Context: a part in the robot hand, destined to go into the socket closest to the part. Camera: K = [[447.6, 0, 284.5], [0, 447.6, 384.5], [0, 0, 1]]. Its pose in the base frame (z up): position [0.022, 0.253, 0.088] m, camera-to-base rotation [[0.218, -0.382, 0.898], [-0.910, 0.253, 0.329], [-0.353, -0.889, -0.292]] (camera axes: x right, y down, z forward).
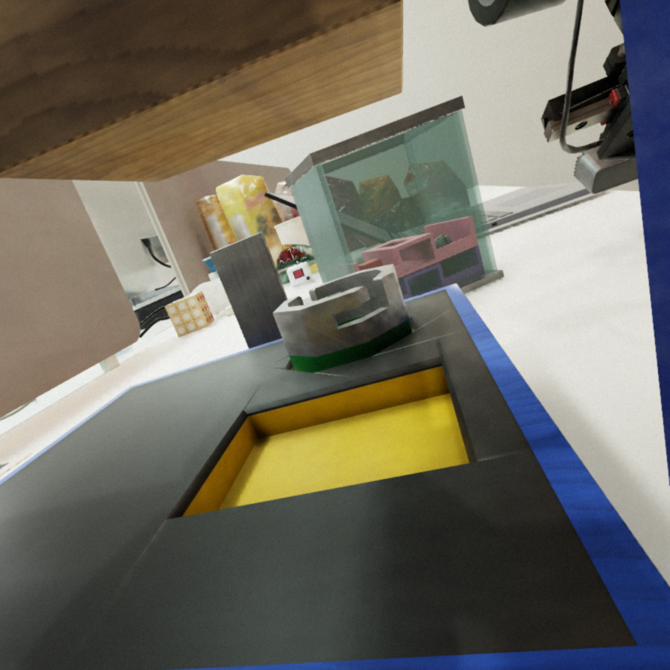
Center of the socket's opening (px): [323, 427]
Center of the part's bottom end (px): [229, 128]
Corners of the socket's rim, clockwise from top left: [243, 409], [443, 356], [474, 460], [168, 518]
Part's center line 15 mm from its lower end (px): [197, 16]
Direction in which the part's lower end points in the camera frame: [0.27, 0.91, 0.33]
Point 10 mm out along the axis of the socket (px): [308, 387]
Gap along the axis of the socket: 59.5 mm
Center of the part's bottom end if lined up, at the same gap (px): [218, 152]
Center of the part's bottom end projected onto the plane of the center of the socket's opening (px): [347, 447]
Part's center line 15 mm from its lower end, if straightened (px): [190, 21]
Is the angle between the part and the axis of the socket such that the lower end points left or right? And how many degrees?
Left, 5°
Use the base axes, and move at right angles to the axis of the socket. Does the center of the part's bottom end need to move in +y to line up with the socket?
Yes
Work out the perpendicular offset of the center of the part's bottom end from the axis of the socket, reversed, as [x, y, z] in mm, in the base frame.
[11.9, 6.8, 0.0]
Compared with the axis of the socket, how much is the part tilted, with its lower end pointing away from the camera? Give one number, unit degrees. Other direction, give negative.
2
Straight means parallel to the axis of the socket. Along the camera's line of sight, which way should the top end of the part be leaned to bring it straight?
Away from the camera
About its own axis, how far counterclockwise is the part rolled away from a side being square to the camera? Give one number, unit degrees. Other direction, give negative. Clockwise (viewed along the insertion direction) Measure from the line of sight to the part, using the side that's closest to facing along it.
-17
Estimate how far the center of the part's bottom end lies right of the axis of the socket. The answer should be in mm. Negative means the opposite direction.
3.2
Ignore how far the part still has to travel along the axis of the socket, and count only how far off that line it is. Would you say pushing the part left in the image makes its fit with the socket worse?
No
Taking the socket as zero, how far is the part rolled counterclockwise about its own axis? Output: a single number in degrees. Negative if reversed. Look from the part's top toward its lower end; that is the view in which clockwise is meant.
-1
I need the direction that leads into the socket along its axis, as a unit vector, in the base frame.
[0.00, 0.00, -1.00]
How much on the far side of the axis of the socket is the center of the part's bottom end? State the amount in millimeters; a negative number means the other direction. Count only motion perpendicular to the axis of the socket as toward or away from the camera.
-13.3
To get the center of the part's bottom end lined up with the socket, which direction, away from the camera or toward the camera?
Away
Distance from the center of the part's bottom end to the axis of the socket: 13.7 mm
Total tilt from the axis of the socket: 5°
